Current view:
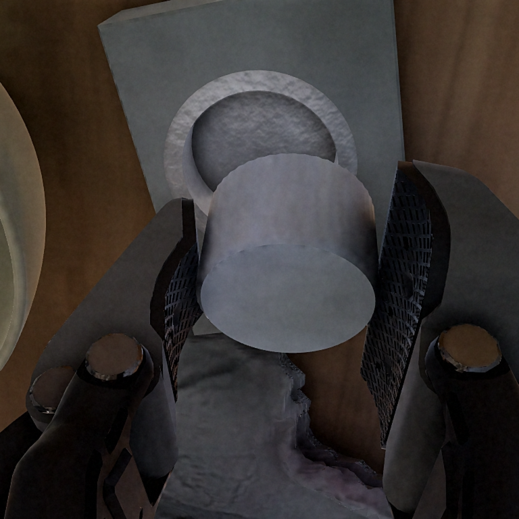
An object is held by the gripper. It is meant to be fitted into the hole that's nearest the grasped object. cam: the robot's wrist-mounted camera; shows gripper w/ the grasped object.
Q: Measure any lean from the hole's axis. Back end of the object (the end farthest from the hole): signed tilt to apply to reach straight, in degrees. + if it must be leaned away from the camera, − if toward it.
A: -16.0°

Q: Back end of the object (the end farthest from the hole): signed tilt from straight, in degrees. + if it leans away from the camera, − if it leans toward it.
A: 16.0°

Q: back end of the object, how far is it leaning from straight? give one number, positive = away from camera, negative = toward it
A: +16.0°

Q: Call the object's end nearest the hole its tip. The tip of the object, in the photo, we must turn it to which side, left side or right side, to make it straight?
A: right

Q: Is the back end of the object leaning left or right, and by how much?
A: Right, 1.8°

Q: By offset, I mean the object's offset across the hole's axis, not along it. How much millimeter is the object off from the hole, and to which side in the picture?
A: 9 mm to the right
